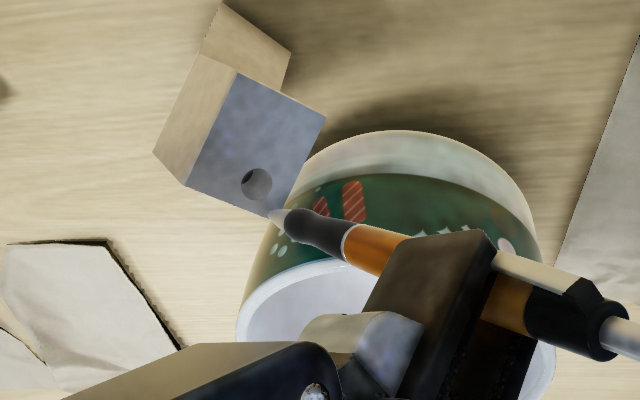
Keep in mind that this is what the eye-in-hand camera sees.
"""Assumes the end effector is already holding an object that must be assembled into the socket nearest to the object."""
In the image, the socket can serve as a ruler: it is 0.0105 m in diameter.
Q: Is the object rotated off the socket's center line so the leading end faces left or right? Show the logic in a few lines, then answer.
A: Leading end at [271, 214]
50 mm back along its center line: [354, 243]
If it were straight, that would be at [340, 274]
The difference has a component of 15.1 px right
At about 3.5 px/mm, that's 15.1 / 3.5 = 4.3 mm
Its rear end leans asin(4.3 / 50) = 5° that way, so its leading end points left
Answer: left

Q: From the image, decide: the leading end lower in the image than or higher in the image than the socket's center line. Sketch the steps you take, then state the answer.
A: Leading end at [271, 214], socket at [256, 184]
Gap along the axis ≈ 1.5 mm
Pushed straight in, it lands at [269, 213]
Its miss has a component of 30.6 px down in the image
Scale that way ≈ 2.98 px/mm
Offset = 30.6 / 2.98 = 10.3 mm
Answer: lower

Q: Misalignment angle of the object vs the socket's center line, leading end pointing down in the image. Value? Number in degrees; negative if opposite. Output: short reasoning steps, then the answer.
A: Leading end at [271, 214]
50 mm back along its center line: [354, 243]
If it were straight, that would be at [340, 274]
The difference has a component of 27.1 px up in the image
At about 3.55 px/mm, that's 27.1 / 3.55 = 7.6 mm
Its rear end leans asin(7.6 / 50) = 9° that way, so its leading end points down in the image
Answer: 9
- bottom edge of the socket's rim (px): [257, 200]
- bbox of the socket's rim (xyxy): [241, 168, 272, 200]
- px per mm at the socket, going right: 3.0
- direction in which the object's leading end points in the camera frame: [-0.49, -0.13, 0.86]
